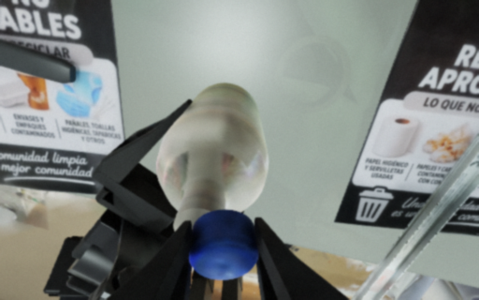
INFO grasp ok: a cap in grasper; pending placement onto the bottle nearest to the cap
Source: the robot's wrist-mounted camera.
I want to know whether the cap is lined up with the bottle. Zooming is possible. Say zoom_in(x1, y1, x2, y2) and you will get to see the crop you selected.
zoom_in(170, 130, 340, 300)
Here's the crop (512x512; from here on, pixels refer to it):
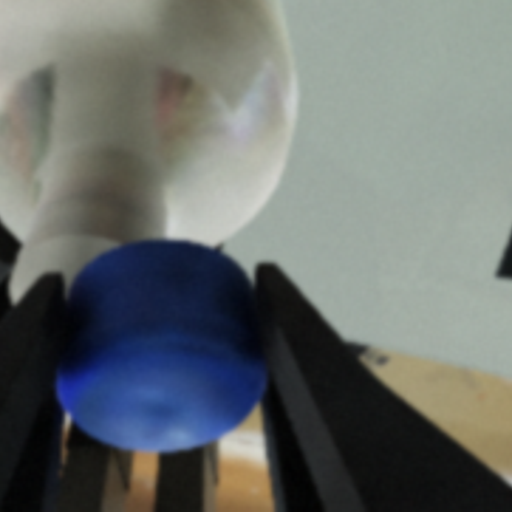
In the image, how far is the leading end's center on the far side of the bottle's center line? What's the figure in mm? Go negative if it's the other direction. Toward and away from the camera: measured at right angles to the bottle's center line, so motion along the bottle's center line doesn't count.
-5
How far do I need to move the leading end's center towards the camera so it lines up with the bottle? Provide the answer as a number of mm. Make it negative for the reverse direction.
-5
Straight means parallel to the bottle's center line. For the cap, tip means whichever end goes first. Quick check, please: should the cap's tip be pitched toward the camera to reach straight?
No
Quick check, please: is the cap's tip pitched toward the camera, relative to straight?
Yes
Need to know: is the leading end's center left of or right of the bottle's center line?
Right
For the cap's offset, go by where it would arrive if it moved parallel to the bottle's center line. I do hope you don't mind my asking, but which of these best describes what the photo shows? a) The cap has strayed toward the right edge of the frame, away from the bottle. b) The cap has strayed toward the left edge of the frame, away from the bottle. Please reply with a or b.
a
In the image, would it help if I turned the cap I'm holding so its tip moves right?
Yes
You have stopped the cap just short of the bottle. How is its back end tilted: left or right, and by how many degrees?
Right, 6.2°
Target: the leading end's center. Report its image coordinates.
(161, 305)
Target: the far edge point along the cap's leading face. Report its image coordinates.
(147, 363)
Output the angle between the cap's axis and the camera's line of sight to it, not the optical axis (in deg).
51.3
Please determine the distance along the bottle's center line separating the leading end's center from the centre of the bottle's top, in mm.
5
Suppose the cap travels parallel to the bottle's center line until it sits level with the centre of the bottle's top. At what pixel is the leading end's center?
(164, 282)
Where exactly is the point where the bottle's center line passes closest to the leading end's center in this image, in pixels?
(79, 318)
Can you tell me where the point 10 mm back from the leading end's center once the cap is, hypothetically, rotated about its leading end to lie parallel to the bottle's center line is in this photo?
(155, 359)
